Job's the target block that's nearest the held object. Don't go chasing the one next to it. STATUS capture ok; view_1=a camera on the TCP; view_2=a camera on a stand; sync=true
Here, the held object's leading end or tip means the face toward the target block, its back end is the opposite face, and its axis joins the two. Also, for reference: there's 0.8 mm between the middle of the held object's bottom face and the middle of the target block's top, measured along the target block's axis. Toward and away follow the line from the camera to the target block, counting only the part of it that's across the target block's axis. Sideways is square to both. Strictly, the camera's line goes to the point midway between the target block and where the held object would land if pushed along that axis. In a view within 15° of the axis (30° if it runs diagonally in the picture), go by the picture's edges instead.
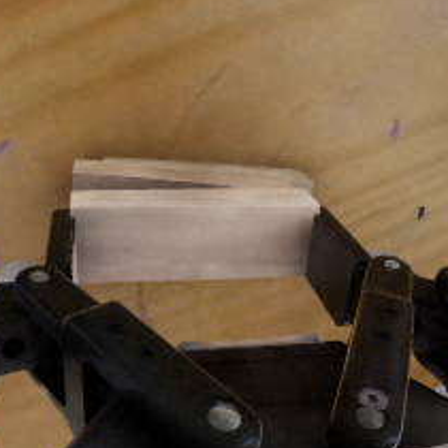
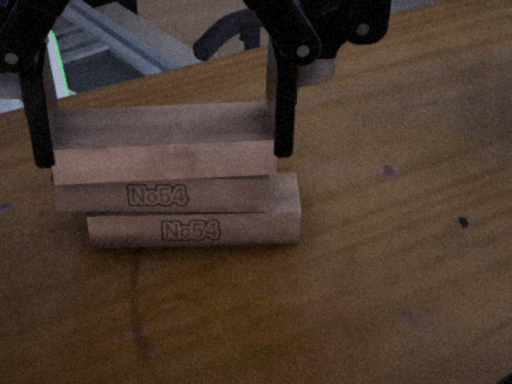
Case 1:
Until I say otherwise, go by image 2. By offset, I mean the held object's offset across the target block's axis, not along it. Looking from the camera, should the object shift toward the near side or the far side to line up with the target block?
Far side

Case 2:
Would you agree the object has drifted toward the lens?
Yes

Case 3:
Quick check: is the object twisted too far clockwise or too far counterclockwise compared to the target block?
counterclockwise

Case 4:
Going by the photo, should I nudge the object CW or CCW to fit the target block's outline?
Nudge it 6° CW.

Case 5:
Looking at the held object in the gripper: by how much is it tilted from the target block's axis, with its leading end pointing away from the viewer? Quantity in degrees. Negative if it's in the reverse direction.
1

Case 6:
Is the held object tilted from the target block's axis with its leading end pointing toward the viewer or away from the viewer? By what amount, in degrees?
1° away
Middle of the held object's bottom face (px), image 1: (189, 224)
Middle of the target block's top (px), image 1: (186, 218)
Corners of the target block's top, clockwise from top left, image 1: (71, 169), (304, 194), (287, 262), (65, 243)
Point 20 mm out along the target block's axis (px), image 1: (197, 244)
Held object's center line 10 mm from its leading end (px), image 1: (195, 237)
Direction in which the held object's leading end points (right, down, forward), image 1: [-0.03, -0.46, 0.89]
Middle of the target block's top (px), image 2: (163, 158)
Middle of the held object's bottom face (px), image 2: (166, 159)
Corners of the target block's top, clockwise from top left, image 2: (63, 138), (271, 139), (271, 179), (48, 178)
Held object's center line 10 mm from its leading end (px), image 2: (164, 135)
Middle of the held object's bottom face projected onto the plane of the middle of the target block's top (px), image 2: (166, 160)
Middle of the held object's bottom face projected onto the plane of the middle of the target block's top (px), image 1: (189, 223)

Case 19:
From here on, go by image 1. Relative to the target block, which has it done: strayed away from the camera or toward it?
away

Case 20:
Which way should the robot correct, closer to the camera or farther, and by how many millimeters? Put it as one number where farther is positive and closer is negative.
-2 mm
